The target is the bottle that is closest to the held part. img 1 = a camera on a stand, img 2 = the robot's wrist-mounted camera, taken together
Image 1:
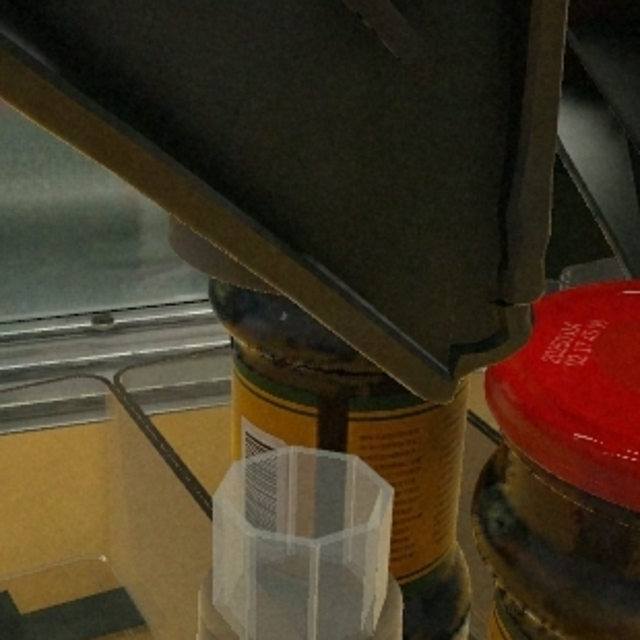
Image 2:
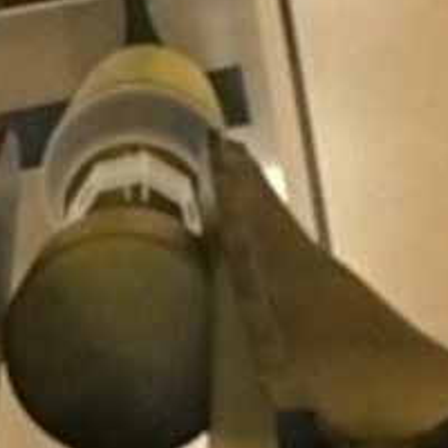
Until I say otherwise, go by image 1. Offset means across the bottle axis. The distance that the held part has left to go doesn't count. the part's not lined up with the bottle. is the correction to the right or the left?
to the right
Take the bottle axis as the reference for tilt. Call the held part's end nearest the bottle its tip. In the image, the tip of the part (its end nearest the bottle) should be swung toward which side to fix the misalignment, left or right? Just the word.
right
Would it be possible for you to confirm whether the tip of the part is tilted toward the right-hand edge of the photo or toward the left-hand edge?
It is tilted toward the left-hand edge.
